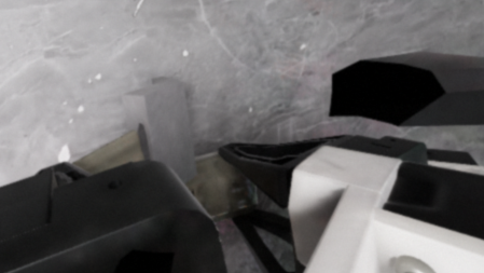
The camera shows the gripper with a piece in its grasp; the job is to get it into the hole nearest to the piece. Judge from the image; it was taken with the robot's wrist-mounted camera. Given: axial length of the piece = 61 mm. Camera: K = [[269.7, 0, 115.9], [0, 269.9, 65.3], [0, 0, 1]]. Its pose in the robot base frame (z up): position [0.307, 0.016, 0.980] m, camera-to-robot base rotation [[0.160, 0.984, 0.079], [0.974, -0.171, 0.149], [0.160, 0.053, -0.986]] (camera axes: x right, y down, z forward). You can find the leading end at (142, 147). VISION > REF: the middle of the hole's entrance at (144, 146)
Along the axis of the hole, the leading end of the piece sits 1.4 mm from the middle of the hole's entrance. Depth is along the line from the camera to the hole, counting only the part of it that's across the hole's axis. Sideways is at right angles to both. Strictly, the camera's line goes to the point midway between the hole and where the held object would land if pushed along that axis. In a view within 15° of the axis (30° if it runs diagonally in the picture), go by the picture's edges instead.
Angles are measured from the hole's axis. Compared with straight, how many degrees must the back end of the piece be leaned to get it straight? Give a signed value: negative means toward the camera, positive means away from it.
-10°
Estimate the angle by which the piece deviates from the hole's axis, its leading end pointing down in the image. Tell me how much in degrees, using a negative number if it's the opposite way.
-3
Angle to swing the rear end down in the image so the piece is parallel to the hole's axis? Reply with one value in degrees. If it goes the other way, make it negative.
-3
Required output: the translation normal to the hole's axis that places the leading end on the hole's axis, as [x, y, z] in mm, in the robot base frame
[-0.1, 0.2, 0.3]
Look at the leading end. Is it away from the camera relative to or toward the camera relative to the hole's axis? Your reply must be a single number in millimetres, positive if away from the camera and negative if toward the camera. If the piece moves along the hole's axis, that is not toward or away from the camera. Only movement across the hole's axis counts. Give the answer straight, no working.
0.3
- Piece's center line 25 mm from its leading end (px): (106, 169)
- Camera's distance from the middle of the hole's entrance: 16.3 cm
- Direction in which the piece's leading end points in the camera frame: [0.80, -0.30, 0.51]
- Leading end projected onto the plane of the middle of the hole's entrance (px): (144, 146)
